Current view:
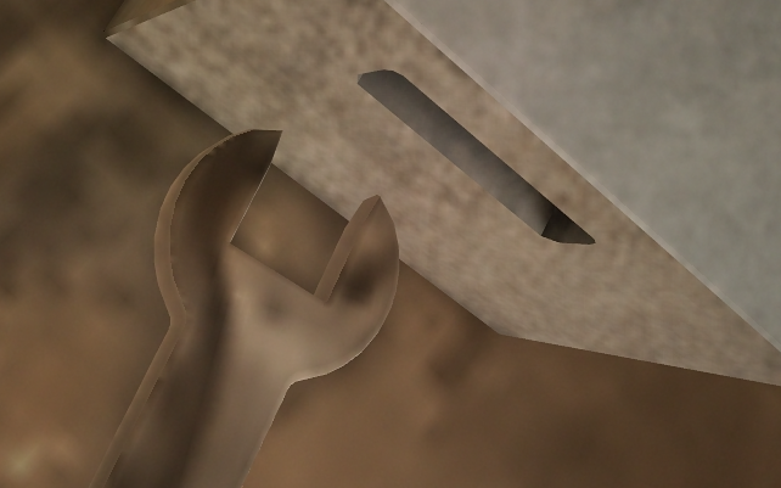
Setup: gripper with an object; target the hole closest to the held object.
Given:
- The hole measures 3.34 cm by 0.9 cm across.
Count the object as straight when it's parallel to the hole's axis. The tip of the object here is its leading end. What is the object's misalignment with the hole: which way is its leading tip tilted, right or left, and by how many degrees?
Left, 5 degrees

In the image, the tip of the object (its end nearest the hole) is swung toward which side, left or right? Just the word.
left

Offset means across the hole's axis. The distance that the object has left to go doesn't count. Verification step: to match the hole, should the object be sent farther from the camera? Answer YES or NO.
NO

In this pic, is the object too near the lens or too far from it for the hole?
Too far

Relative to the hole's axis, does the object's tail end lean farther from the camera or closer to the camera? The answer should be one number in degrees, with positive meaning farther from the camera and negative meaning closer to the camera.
-9

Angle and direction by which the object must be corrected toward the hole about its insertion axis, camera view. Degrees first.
7° clockwise

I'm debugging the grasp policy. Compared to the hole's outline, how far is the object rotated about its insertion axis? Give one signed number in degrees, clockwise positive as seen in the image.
-7°
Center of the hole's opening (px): [478, 162]
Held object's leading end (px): [324, 166]
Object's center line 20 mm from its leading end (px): [257, 309]
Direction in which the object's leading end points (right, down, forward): [0.38, -0.82, 0.42]
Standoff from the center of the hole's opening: 5 mm
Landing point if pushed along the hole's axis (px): [343, 133]
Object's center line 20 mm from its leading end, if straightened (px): [241, 308]
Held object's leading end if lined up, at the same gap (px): [458, 199]
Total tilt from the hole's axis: 11 degrees
